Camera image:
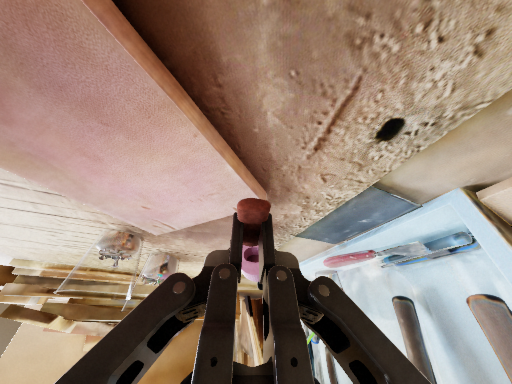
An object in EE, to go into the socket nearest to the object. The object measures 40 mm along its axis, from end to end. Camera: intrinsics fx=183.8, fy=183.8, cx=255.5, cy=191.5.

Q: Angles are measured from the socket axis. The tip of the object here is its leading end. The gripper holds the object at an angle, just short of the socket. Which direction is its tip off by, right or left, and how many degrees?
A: Left, 10 degrees
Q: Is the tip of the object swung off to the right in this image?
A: No.
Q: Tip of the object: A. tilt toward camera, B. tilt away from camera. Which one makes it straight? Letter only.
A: B
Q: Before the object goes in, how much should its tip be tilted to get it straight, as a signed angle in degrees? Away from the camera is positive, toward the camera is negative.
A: +6°
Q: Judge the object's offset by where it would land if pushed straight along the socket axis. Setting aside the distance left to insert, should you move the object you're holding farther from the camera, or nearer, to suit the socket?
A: Farther
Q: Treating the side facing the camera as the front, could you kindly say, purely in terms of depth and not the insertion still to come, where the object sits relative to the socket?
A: In front of it
